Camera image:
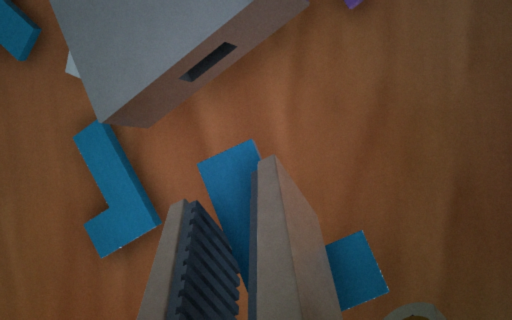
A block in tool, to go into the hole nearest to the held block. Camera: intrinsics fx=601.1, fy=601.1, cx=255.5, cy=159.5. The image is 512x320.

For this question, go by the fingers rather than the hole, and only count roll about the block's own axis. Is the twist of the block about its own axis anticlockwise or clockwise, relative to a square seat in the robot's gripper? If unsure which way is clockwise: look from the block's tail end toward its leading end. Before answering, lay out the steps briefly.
Across its leading end, its midline runs from (198, 164) to (253, 139)
Square in the fingers, that would run from (200, 165) to (251, 139)
So it's rolled about 10° clockwise
Answer: clockwise

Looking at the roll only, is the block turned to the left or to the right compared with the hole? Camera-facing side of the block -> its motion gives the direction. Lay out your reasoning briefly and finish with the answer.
Across its leading end, its midline runs from (198, 164) to (253, 139)
Matched to the hole, that would run from (203, 165) to (249, 138)
So it's rolled about 19° to the right
Answer: right

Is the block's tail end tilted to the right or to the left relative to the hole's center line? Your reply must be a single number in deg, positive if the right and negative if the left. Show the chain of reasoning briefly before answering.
Leading end at (225, 152)
10 mm back along its center line: (241, 189)
If it were straight, that would be at (242, 188)
The difference has a component of 2.0 px to the left
At about 4.18 px/mm, that's 2.0 / 4.18 = 0.5 mm
Its tail end leans asin(0.5 / 10) = 3° that way, so its leading end points to the right
Answer: -3

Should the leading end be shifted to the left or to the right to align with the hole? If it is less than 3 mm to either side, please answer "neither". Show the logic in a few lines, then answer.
Leading end at (225, 152), hole at (207, 62)
Gap along the axis ≈ 23.1 mm
Pushed straight in, it lands at (189, 74)
Its miss has a component of 21.7 px to the left
Scale that way ≈ 3.95 px/mm
Offset = 21.7 / 3.95 = 5.5 mm
Answer: right

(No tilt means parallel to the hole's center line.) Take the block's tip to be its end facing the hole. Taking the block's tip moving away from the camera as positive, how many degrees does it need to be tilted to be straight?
4°

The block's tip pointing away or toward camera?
toward
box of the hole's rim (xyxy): [177, 41, 238, 82]
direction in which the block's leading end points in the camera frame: [-0.38, -0.90, 0.21]
